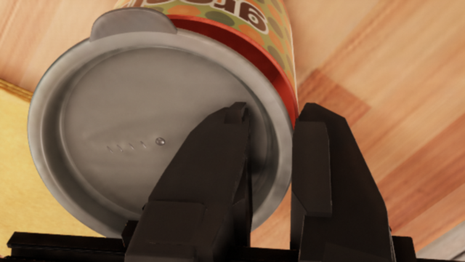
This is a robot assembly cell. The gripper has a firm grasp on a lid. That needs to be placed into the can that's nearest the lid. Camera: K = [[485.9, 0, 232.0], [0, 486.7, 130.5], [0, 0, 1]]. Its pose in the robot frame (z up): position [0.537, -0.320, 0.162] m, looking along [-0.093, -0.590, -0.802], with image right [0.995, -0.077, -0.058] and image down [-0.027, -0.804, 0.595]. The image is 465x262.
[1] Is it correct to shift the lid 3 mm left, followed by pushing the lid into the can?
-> Not yet. That move goes the wrong way. Swing the lid's tail end 5° to the far side, pivoting on its leading end. Shift the lid 3 mm right. Then push it straight in.

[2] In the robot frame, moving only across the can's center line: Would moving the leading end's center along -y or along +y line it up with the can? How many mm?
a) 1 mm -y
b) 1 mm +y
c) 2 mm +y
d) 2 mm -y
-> d

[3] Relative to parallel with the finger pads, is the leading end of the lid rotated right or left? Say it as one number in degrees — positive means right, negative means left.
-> -4

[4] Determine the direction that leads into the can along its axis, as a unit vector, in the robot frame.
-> [0.00, 0.00, -1.00]

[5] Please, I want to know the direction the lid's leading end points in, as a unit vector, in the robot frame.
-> [-0.01, -0.09, -1.00]
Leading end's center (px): [165, 142]
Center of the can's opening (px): [183, 123]
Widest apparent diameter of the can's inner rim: 225 px
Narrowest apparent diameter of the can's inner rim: 180 px
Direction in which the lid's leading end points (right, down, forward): [0.06, -0.52, 0.85]
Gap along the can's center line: 10 mm
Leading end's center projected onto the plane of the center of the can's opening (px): [171, 118]
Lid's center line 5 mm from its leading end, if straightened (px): [162, 154]
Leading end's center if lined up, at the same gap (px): [177, 146]
